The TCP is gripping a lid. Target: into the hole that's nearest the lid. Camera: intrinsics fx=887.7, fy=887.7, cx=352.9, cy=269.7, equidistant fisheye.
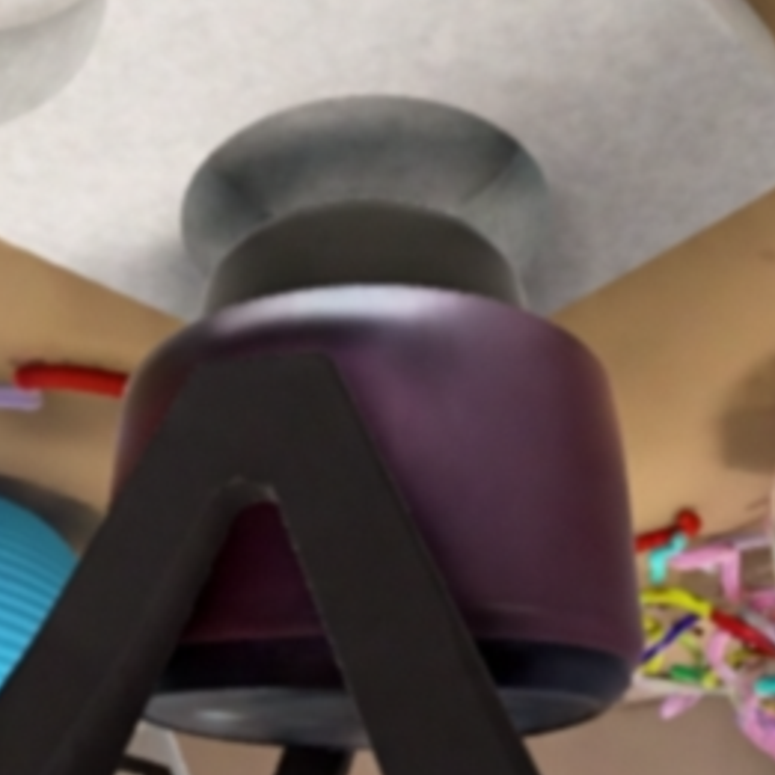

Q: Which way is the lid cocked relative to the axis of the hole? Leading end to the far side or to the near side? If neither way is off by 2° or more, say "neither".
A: neither

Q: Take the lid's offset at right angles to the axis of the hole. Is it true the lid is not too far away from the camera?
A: No

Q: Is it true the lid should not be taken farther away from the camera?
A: Yes
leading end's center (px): [362, 291]
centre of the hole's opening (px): [365, 233]
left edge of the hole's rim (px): [180, 239]
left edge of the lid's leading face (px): [213, 292]
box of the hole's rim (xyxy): [179, 95, 551, 333]
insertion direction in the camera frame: [-0.01, -0.80, 0.60]
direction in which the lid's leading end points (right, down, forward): [0.00, -0.80, 0.59]
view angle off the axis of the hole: 51°
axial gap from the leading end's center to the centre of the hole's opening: 3.1 mm
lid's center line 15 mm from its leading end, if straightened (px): [364, 375]
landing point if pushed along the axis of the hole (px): [361, 274]
